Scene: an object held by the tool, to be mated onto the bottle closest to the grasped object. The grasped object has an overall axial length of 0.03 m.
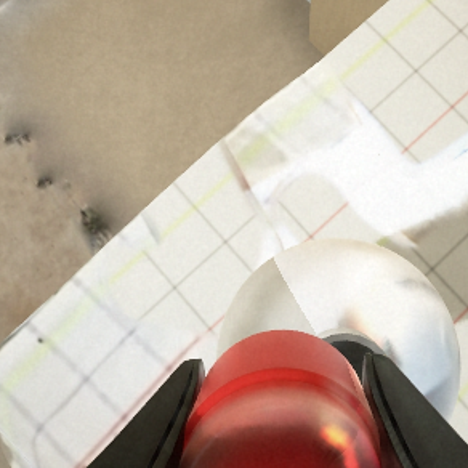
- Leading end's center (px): (281, 409)
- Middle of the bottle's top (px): (345, 387)
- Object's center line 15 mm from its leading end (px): (281, 451)
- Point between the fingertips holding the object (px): (281, 390)
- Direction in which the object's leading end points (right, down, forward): [-0.05, 0.02, 1.00]
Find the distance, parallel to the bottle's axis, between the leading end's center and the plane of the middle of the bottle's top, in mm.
Can't tell exactly from nearly end-on: roughly 14 to 28 mm. A look from the side would settle it.
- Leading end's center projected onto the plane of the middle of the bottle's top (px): (289, 383)
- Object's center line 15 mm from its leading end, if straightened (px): (275, 433)
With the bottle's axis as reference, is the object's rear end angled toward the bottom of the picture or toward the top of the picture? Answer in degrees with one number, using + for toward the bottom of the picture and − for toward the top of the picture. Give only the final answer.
10
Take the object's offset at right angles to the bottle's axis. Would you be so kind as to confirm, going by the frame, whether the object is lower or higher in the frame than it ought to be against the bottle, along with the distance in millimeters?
Higher, 0.6 mm
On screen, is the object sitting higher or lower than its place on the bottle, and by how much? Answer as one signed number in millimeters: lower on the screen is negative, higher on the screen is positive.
+0.6 mm
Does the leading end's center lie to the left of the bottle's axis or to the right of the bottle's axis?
Left
